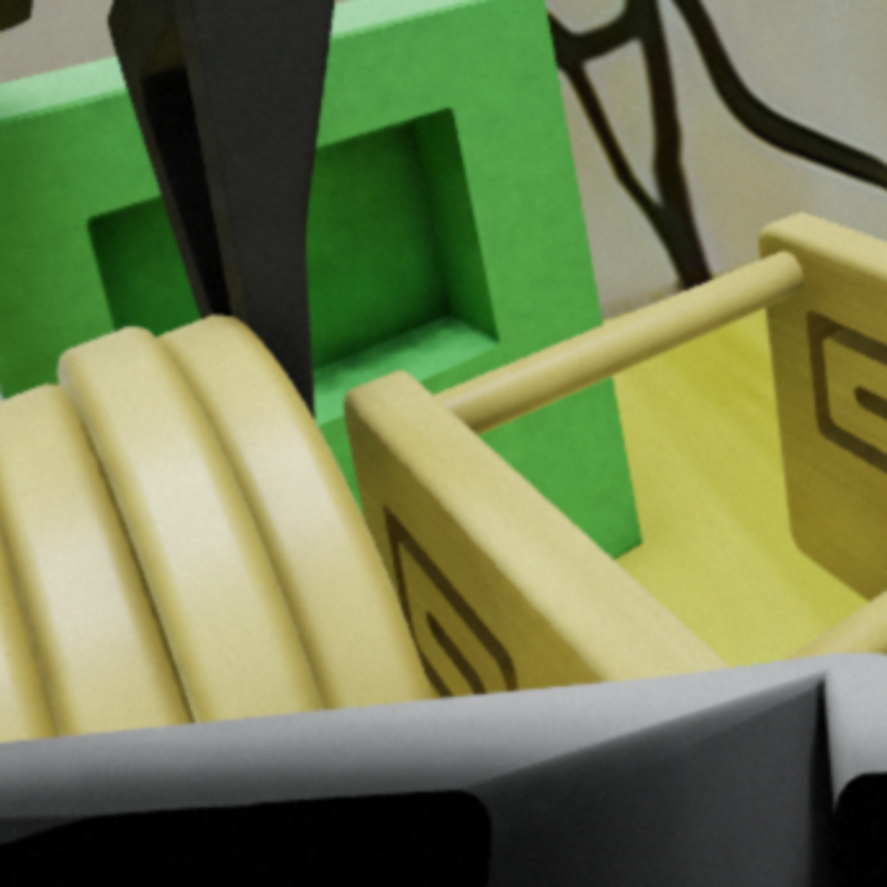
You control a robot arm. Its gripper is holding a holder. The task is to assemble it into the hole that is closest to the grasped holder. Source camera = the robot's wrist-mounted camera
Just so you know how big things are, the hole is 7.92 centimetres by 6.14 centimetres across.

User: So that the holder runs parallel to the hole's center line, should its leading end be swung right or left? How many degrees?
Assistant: Left, 1°
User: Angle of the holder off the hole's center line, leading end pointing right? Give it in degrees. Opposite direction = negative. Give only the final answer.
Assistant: 1
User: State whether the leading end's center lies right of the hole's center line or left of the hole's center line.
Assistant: Right
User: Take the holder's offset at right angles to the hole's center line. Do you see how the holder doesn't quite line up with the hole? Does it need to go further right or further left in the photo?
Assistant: It needs to go further left.
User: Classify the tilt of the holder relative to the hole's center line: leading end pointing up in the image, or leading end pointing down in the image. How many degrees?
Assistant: Up, 1°
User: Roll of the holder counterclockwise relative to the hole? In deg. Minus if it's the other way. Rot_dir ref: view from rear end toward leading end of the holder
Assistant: -2
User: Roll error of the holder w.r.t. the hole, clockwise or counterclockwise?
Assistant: Clockwise
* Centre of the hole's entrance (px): [315, 289]
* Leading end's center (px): [617, 466]
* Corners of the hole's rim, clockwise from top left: [84, 218], [452, 106], [500, 345], [159, 496]
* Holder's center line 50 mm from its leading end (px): [836, 636]
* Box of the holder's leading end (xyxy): [336, 211, 825, 770]
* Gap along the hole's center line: 104.8 mm
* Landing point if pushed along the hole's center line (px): [373, 288]
